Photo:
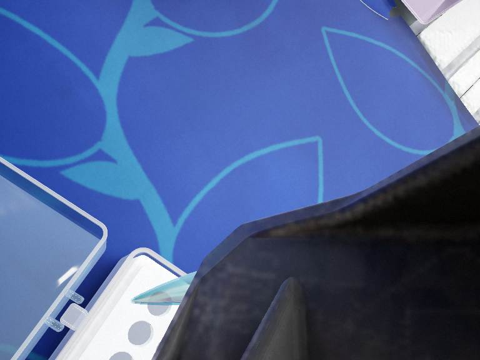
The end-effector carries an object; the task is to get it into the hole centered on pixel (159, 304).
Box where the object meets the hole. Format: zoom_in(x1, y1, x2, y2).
zoom_in(30, 210, 180, 360)
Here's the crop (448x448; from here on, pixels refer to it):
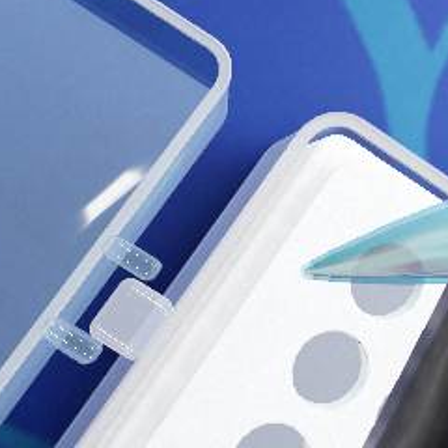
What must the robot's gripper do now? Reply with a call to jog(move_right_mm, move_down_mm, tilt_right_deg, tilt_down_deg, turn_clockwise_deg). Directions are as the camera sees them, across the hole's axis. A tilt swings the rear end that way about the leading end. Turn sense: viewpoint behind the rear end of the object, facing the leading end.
jog(9.4, 1.8, -11, 7, 0)
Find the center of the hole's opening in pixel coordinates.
(387, 281)
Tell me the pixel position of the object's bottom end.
(307, 271)
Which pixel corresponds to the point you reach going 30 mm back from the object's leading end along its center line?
(424, 247)
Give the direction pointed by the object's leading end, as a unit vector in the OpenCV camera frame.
[-0.53, 0.30, 0.79]
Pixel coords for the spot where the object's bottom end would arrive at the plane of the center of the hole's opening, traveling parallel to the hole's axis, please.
(299, 266)
